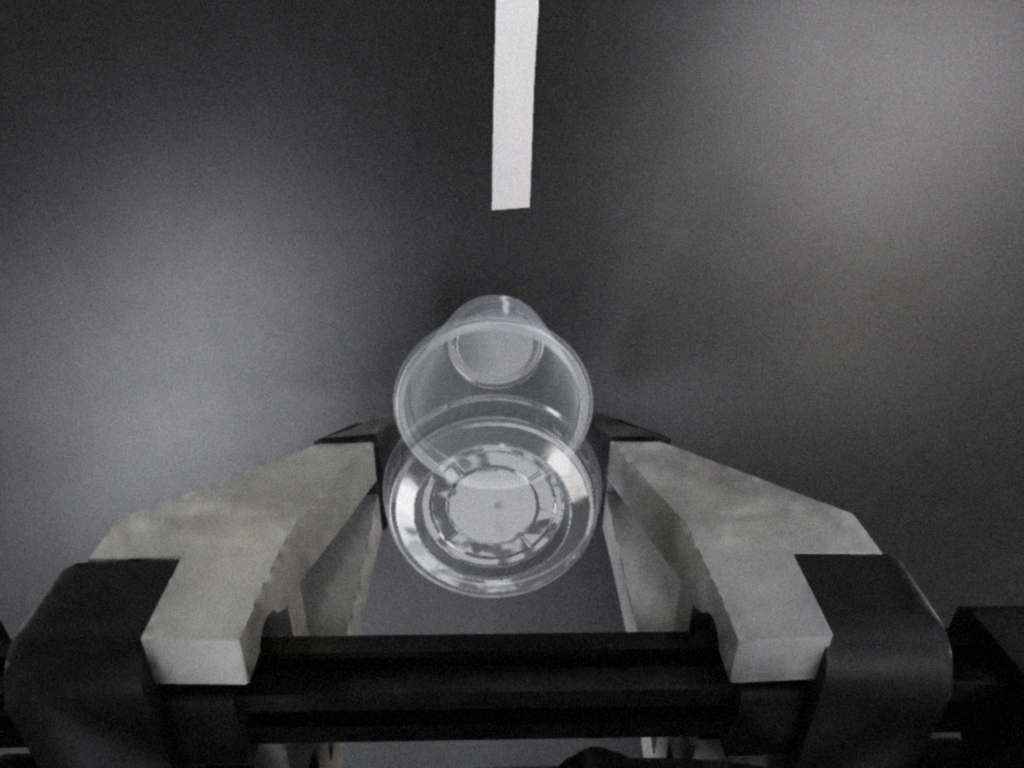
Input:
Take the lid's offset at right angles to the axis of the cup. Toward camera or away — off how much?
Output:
15.2 mm away from the camera.
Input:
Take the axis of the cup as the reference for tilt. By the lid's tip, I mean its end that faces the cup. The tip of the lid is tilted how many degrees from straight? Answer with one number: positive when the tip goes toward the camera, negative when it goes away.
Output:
-6.2°
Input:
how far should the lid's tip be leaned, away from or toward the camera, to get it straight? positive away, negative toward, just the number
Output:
-6.2°
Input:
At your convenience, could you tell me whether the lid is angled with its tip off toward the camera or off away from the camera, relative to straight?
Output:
Away
